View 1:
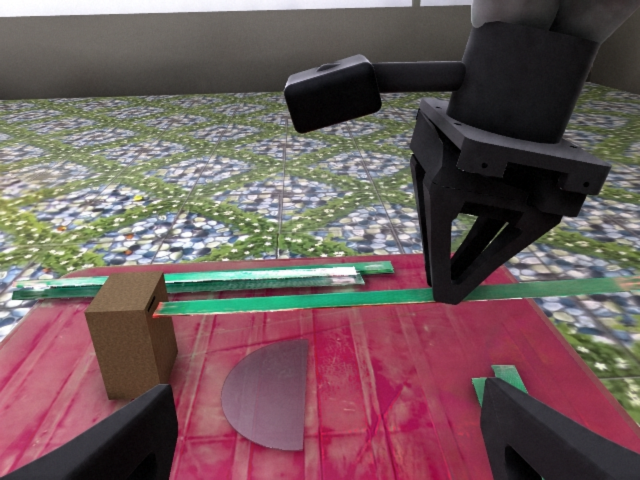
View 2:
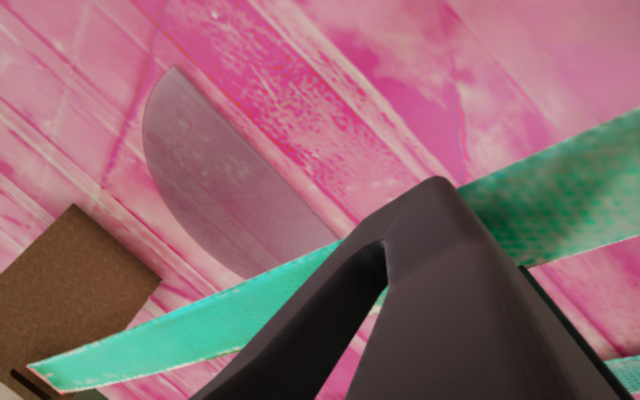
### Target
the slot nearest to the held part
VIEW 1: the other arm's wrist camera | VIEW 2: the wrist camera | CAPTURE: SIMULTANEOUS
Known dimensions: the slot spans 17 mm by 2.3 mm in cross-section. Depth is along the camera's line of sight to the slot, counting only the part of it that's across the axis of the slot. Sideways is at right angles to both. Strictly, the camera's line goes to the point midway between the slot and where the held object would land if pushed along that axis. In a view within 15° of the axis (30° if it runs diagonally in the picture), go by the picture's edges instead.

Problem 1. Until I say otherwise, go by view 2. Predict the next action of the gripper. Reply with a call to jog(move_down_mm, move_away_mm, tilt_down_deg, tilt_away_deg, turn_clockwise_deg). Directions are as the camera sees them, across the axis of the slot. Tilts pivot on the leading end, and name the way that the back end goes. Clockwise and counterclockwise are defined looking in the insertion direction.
jog(-0.4, -3.9, -4, 1, 0)
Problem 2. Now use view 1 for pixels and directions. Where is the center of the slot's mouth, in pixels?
(151, 303)
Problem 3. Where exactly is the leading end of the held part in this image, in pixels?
(156, 309)
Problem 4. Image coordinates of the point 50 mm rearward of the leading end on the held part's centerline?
(237, 305)
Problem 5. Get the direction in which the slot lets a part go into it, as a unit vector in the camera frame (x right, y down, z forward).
[-1.00, 0.04, -0.03]
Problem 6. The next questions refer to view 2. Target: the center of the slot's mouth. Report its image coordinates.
(31, 386)
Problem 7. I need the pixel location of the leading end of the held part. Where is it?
(44, 379)
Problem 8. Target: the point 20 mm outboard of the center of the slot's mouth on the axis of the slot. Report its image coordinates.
(50, 374)
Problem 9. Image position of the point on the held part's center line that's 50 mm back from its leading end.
(103, 357)
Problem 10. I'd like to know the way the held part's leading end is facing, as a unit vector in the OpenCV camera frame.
[-0.63, 0.32, 0.71]
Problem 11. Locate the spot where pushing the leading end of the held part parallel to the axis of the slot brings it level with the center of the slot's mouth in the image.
(42, 381)
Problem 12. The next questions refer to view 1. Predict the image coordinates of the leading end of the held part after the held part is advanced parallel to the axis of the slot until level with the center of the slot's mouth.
(151, 309)
